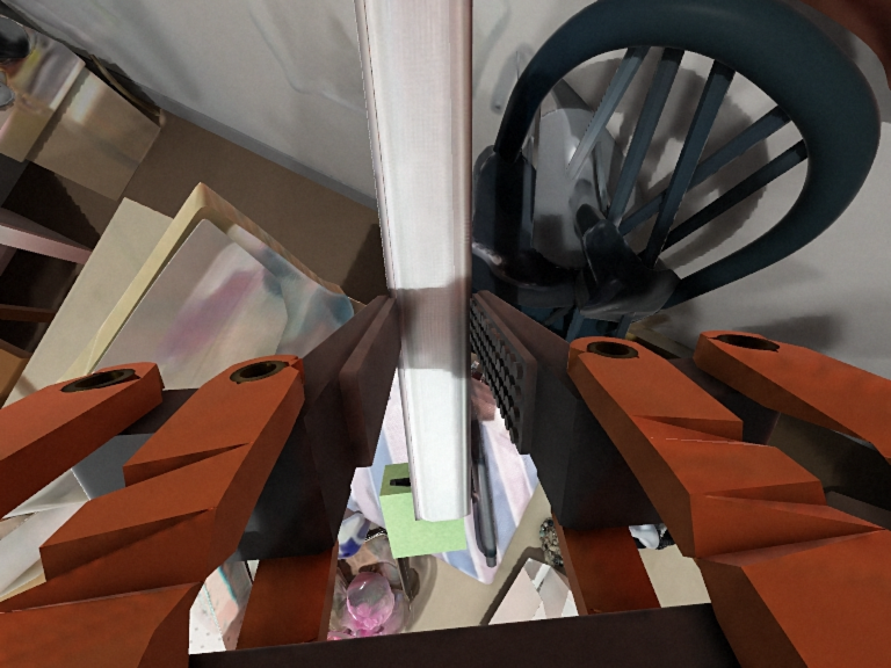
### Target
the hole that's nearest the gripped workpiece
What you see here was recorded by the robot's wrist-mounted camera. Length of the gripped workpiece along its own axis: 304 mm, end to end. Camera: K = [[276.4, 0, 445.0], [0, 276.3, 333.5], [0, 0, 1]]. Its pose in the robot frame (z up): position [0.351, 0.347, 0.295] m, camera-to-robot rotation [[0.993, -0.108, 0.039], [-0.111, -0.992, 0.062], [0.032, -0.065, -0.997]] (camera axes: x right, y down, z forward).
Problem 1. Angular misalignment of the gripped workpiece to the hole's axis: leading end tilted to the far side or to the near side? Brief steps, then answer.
If it were straight, the gripped workpiece would be seen about 37° from end-on
It's seen about 33° from end-on
Its tail end leans 37 - 33 = 4° to the near side, so its leading end points to the far side
=> Far side

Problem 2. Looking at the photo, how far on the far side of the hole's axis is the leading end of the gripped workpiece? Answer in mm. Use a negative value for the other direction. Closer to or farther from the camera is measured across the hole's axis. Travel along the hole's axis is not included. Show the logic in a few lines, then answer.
Leading end at (443, 517), hole at (419, 480)
Gap along the axis ≈ 3.0 mm
Pushed straight in, it lands at (443, 521)
Its miss has a component of 45.2 px to the near side
Scale that way ≈ 1.46 px/mm
Offset = 45.2 / 1.46 = 31.0 mm
=> -31.0

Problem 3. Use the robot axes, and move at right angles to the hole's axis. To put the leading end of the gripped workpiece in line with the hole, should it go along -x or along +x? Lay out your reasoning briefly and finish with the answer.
Move right ≈ -10.4 mm, along [0.99, 0.04, -0.10]
Move to the far side ≈ 30.9 mm, along [-0.11, 0.40, -0.91]
x: -10.4 × 0.99 + 30.9 × -0.11 = -13.7 mm
=> -x

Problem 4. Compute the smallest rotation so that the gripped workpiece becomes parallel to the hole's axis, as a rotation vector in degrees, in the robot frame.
[-3, -1, 3]

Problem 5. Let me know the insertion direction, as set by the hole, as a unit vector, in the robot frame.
[0.00, -0.92, -0.40]

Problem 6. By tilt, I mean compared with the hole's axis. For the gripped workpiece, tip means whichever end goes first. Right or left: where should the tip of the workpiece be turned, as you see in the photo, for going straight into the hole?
right

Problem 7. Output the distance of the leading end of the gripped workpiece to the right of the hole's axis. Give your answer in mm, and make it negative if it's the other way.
10.4

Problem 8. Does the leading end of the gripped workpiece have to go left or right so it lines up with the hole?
Left

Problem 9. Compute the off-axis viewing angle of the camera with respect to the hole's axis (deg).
43

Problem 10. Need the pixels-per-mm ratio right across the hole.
1.5

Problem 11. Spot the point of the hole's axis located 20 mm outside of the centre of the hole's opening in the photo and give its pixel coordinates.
(416, 456)

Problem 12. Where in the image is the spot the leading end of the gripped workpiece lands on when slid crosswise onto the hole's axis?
(419, 477)
